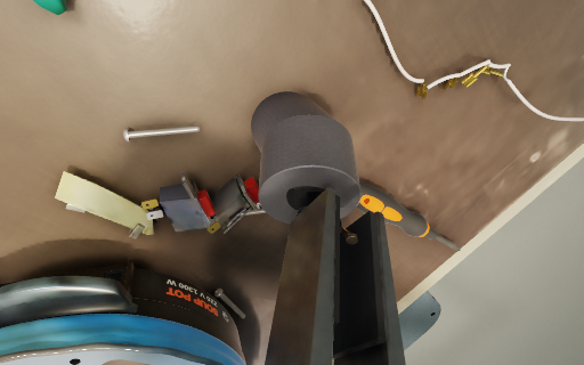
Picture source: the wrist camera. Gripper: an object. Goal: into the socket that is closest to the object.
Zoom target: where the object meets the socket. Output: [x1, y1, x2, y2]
[260, 130, 380, 250]
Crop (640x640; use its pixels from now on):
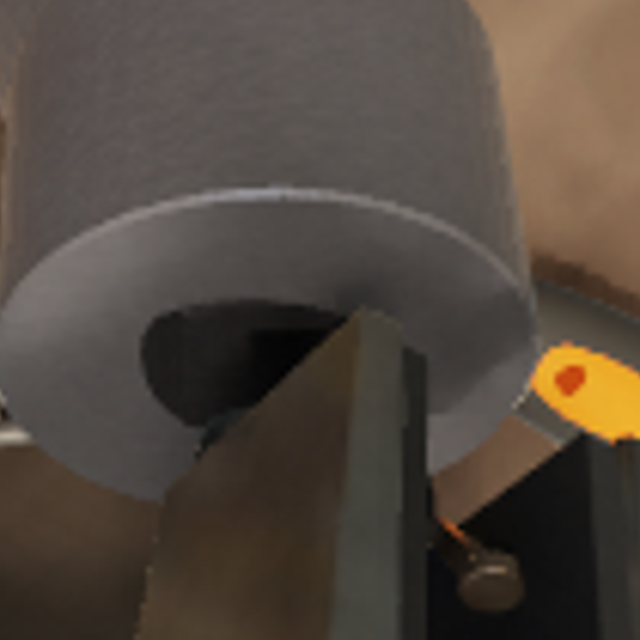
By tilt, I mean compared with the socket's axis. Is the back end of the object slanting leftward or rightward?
It slants leftward.
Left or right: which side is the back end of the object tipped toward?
Left
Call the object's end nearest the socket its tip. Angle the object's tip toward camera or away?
toward
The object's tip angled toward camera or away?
away
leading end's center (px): (316, 488)
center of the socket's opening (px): (263, 373)
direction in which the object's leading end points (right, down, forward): [0.08, -0.66, 0.75]
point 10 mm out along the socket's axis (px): (267, 463)
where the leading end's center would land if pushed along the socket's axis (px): (308, 373)
